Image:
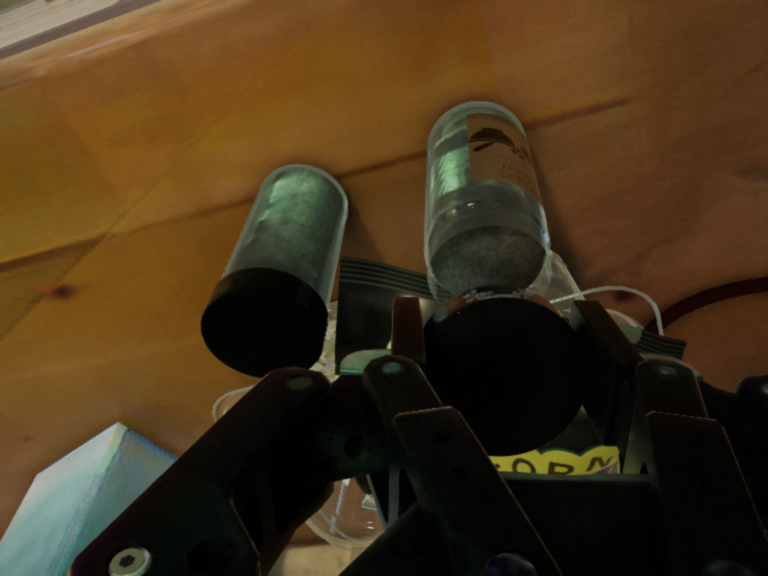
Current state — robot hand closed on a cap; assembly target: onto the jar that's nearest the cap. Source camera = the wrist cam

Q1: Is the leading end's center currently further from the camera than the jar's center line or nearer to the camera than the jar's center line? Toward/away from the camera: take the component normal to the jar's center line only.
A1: further
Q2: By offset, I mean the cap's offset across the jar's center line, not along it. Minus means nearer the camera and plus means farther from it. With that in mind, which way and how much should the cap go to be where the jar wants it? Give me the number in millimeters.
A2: -1.6 mm
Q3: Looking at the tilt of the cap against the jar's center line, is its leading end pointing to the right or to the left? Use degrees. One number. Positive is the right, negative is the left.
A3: -5.0
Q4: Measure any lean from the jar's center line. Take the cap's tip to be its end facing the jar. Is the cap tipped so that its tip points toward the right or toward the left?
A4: Its tip points toward the left.
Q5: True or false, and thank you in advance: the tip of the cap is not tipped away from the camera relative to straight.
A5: False
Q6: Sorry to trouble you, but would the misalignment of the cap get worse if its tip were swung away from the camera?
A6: Yes
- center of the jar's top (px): (487, 260)
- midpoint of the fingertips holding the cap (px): (493, 329)
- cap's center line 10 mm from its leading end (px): (499, 376)
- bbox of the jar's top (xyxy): [431, 213, 544, 302]
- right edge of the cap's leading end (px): (576, 353)
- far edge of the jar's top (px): (491, 302)
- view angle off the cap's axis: 23.3°
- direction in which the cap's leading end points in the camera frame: [0.05, -0.27, 0.96]
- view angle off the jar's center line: 37.8°
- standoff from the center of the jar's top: 43.9 mm
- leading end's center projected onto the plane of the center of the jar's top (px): (486, 264)
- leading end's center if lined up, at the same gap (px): (496, 357)
